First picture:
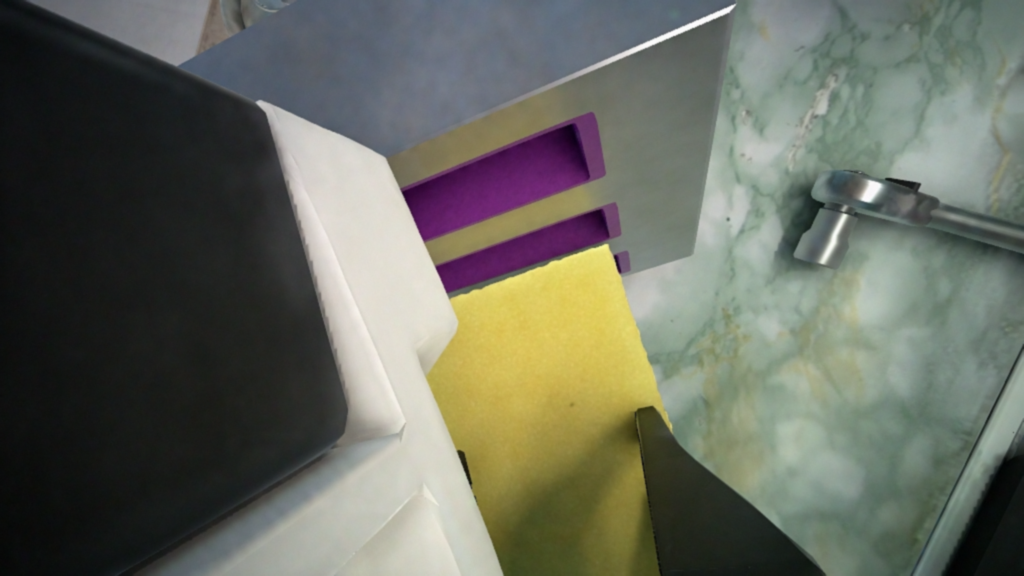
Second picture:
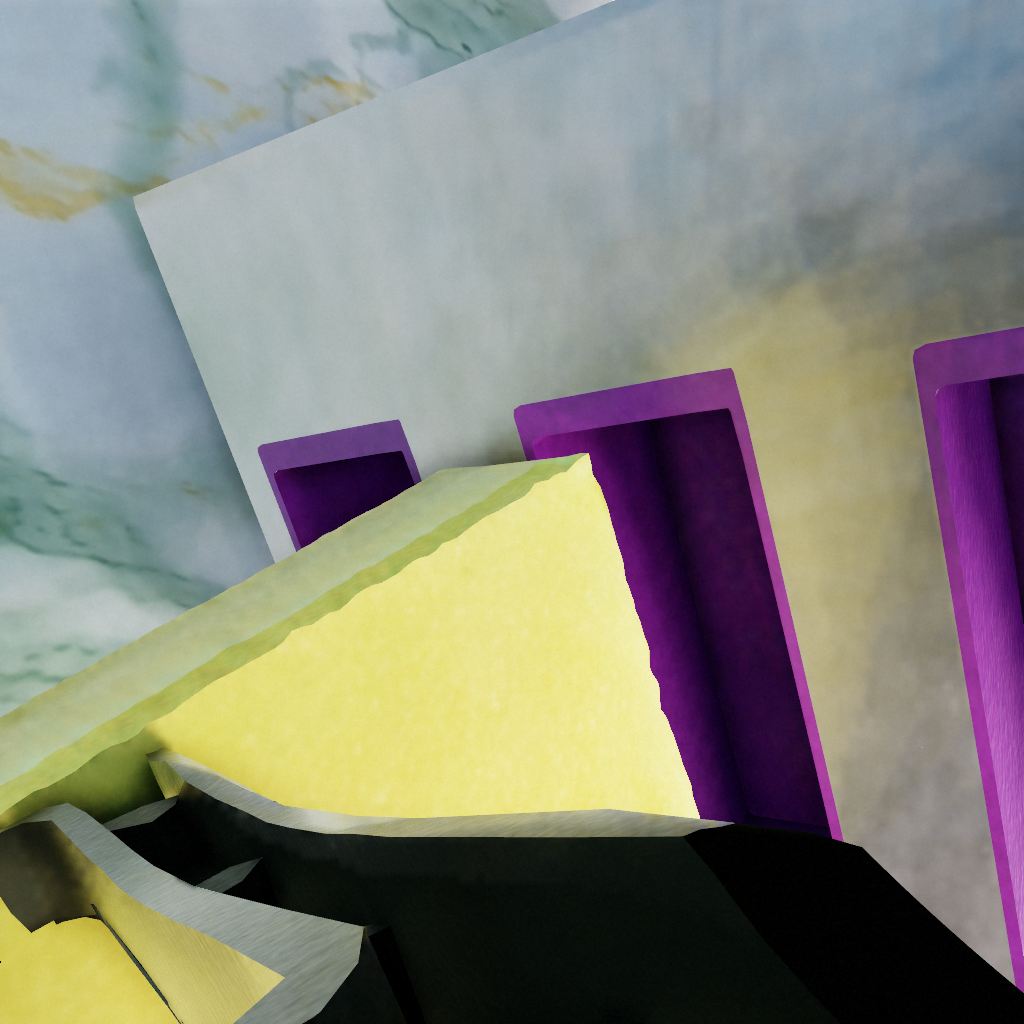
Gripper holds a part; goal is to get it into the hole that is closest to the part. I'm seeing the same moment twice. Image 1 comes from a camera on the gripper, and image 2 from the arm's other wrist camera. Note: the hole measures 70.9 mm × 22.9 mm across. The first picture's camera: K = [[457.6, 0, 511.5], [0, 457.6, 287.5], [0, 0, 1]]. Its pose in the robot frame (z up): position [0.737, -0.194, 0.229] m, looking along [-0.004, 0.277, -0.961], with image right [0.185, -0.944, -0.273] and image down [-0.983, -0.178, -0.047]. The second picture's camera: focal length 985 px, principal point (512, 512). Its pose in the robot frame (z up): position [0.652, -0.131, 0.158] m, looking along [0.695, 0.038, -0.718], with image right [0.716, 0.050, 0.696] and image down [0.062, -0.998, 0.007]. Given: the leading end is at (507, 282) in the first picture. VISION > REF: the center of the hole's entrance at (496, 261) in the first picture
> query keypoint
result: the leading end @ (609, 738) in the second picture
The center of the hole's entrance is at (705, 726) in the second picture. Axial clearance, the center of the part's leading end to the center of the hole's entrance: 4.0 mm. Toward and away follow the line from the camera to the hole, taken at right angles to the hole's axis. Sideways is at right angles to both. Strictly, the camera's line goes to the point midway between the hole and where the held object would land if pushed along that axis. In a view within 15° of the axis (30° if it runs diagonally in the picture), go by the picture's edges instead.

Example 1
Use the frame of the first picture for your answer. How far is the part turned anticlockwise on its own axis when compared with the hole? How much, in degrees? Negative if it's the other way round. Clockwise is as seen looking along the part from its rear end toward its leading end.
1
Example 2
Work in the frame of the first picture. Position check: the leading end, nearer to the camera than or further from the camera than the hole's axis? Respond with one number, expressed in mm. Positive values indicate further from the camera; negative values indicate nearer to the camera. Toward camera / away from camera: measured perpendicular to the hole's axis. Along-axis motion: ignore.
9.6
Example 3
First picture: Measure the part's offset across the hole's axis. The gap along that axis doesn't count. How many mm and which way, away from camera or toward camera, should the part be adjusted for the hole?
9.6 mm toward the camera.
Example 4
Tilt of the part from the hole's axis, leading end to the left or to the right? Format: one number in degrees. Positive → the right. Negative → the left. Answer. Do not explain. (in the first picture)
-3
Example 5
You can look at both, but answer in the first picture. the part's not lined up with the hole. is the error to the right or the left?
to the right
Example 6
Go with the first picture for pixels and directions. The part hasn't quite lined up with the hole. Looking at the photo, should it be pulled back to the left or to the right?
It should be pulled back to the left.
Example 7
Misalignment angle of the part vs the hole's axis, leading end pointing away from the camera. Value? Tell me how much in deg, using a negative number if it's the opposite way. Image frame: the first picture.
-11
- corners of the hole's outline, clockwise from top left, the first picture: (376, 287), (602, 207), (611, 237), (414, 303)
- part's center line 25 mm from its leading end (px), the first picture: (530, 356)
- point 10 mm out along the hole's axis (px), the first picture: (503, 291)
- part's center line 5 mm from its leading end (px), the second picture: (582, 764)
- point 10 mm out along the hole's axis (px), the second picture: (670, 783)
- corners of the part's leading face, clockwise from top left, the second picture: (450, 459), (596, 450), (762, 1005), (619, 947)
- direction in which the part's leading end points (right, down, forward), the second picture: [0.65, -0.42, 0.63]
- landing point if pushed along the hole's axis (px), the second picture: (624, 718)
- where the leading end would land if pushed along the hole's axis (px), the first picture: (505, 271)
